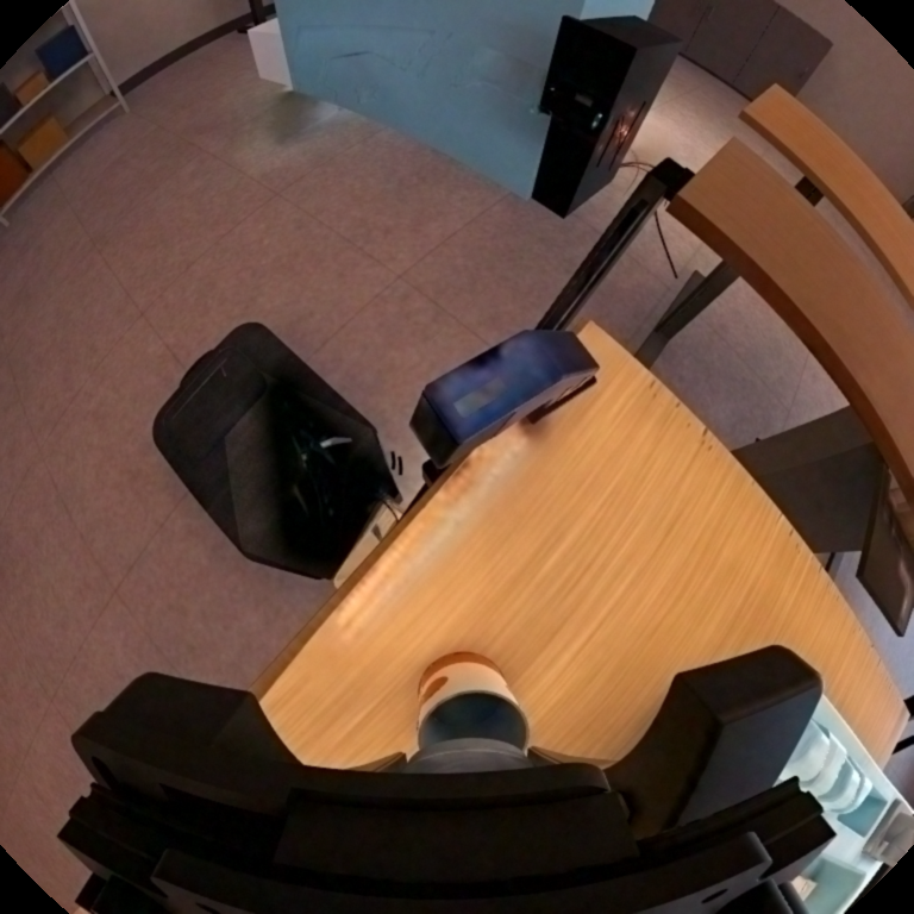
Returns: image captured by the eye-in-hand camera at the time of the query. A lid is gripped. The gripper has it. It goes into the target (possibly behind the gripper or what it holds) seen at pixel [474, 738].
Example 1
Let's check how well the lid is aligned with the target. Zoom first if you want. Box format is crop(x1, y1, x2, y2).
crop(350, 674, 590, 914)
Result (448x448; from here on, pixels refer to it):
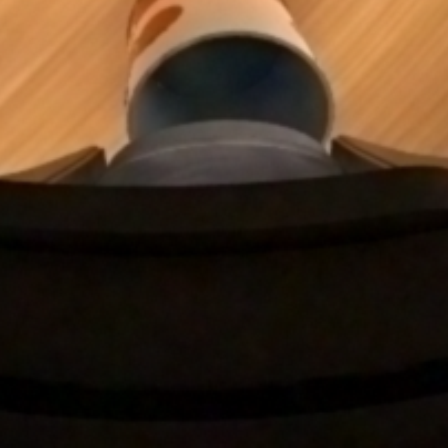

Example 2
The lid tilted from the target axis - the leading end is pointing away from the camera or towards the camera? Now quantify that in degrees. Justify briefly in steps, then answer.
If it were straight, the lid would be seen about 32° from end-on
It's seen about 59° from end-on
Its rear end leans 59 - 32 = 27° away from the camera, so its leading end points towards the camera
Answer: Towards, 27 deg

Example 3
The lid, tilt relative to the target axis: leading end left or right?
Right

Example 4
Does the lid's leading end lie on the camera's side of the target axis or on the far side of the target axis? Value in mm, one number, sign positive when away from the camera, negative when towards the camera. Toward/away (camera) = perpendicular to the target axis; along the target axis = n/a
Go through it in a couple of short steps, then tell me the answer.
Leading end at (219, 179), target at (231, 121)
Gap along the axis ≈ 24.9 mm
Pushed straight in, it lands at (208, 122)
Its miss has a component of 3.8 px towards the camera
Scale that way ≈ 3.89 px/mm
Offset = 3.8 / 3.89 = 1.0 mm
Answer: -1.0
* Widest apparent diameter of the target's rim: 197 px
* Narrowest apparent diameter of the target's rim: 161 px
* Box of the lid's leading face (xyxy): [105, 118, 331, 228]
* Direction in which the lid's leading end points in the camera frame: [-0.02, -0.26, 0.97]
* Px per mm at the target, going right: 4.7
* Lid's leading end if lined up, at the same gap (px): (246, 178)
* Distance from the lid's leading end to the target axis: 5.0 mm
